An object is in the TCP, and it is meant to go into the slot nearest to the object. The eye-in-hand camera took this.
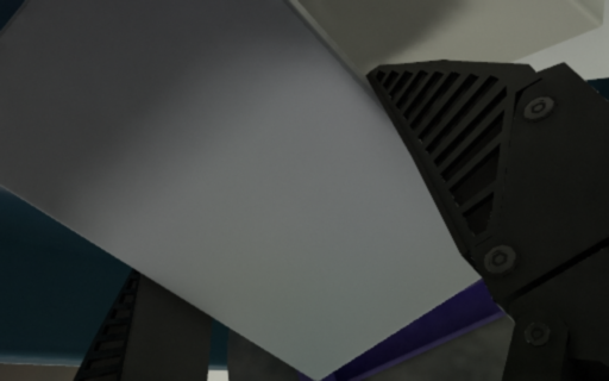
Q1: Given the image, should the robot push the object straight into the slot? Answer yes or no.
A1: No. Swing the object's tail end 19.5° right and 16.3° down in the image, pivoting on its leading end. Then guide it straight in.
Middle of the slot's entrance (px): [415, 321]
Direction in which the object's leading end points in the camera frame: [0.66, 0.58, 0.47]
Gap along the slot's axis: 18.0 mm
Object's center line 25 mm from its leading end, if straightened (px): [383, 286]
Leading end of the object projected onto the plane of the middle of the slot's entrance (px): [416, 320]
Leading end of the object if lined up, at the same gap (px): [403, 309]
